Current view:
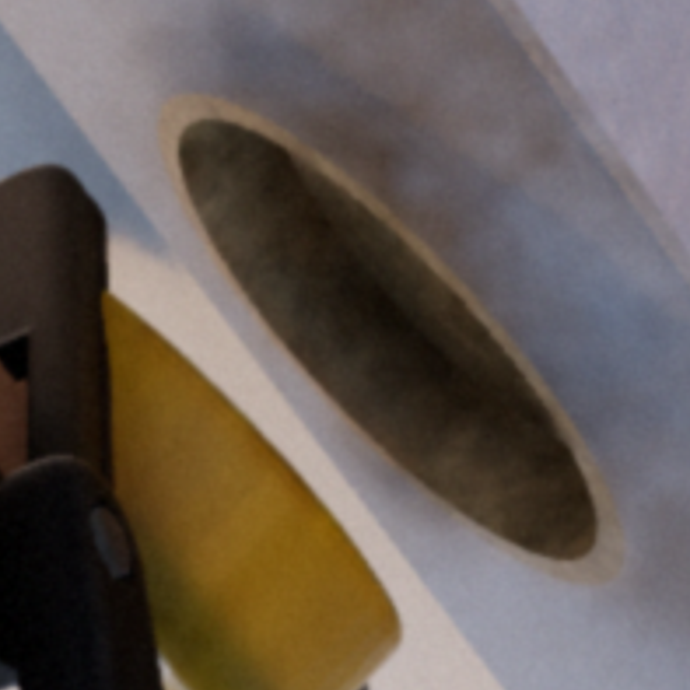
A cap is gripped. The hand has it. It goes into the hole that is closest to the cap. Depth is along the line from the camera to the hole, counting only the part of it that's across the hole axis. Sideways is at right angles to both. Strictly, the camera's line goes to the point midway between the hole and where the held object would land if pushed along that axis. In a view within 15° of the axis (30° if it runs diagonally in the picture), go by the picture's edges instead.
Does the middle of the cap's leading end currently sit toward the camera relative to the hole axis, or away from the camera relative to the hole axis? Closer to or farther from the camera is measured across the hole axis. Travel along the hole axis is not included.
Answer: Away

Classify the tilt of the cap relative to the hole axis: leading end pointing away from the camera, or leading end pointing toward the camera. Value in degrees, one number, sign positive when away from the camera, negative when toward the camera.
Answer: -3

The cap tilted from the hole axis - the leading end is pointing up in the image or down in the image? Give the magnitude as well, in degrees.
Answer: Up, 1°
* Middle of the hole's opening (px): [374, 340]
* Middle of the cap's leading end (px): [220, 441]
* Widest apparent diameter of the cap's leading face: 529 px
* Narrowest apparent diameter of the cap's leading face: 80 px
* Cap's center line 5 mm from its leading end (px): [176, 484]
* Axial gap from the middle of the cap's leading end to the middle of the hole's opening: 10.9 mm
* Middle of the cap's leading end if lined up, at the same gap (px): [270, 437]
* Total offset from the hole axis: 15.1 mm
